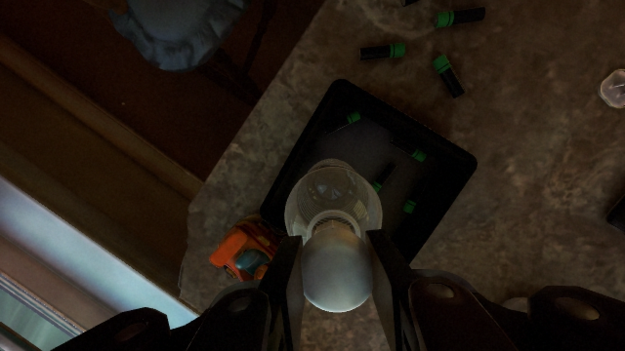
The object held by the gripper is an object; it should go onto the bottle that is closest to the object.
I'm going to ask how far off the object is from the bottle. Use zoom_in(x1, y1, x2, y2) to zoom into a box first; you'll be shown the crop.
zoom_in(270, 160, 430, 320)
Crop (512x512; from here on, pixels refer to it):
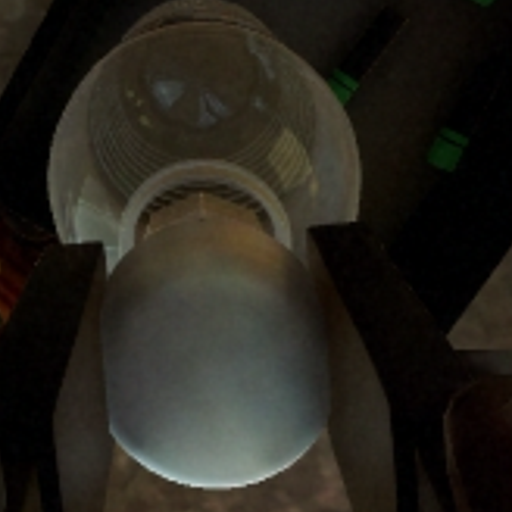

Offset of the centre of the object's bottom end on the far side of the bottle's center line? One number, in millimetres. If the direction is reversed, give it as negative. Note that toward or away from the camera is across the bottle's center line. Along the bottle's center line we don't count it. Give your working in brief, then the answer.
Leading end at (209, 329), bottle at (205, 280)
Gap along the axis ≈ 20.5 mm
Pushed straight on, it lands at (206, 260)
Its miss has a component of 19.9 px to the near side
Scale that way ≈ 6.66 px/mm
Offset = 19.9 / 6.66 = 3.0 mm
=> -3.0

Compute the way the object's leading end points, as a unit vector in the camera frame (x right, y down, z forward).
[0.05, -0.11, 0.99]

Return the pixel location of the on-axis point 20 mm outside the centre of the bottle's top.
(208, 351)
